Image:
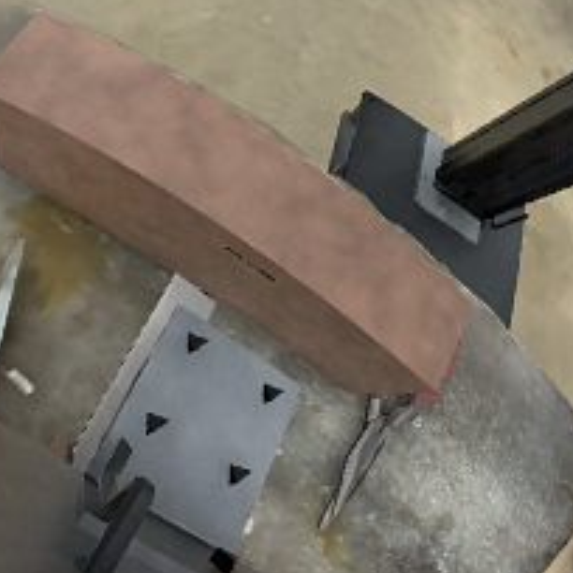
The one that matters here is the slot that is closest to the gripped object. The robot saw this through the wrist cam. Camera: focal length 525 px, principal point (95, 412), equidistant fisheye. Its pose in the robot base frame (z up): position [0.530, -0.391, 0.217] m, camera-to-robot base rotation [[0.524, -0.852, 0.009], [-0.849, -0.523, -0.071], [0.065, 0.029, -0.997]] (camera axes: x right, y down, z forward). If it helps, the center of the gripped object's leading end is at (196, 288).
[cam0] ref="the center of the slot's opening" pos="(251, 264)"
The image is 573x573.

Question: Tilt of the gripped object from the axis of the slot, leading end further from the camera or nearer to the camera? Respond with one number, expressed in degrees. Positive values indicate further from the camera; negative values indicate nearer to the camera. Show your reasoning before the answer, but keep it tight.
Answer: If it were straight, the gripped object would be seen about 72° from end-on
It's seen about 74° from end-on
Its back end leans 74 - 72 = 2° further from the camera, so its leading end points nearer to the camera
Answer: -2
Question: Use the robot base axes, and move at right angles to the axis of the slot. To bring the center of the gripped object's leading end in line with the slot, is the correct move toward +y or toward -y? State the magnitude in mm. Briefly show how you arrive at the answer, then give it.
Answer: Move to the right ≈ 11.7 mm, along [0.00, -0.99, 0.15]
Move further from the camera ≈ -2.2 mm, along [0.00, -0.15, -0.99]
y: 11.7 × -0.99 + -2.2 × -0.15 = -11.3 mm
Answer: 11.3 mm -y
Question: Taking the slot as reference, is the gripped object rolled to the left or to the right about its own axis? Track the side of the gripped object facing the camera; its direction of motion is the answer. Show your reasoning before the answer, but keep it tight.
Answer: Across its leading end, its midline runs from (176, 272) to (215, 303)
Matched to the slot, that would run from (173, 273) to (219, 302)
So it's rolled about 18° to the right
Answer: right
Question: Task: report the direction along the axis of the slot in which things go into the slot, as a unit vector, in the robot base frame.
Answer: [1.00, 0.00, 0.00]
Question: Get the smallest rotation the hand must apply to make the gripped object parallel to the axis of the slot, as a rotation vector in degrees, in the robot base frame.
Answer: [0, 2, 0]
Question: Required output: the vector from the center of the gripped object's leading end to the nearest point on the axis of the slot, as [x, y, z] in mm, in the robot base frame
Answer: [0.0, -11.3, 3.8]
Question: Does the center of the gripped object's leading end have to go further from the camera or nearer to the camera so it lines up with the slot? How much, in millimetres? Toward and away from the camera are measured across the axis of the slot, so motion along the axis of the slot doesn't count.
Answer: Hard to tell from this view: somewhere between 6.0 mm nearer and 5.0 mm further. I'd look again from closer, or from another side.
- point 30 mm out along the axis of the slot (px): (208, 338)
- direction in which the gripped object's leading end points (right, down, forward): [0.52, -0.85, -0.02]
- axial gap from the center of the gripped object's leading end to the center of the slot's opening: 16.7 mm
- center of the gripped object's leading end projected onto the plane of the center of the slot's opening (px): (220, 248)
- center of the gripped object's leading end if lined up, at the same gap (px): (228, 304)
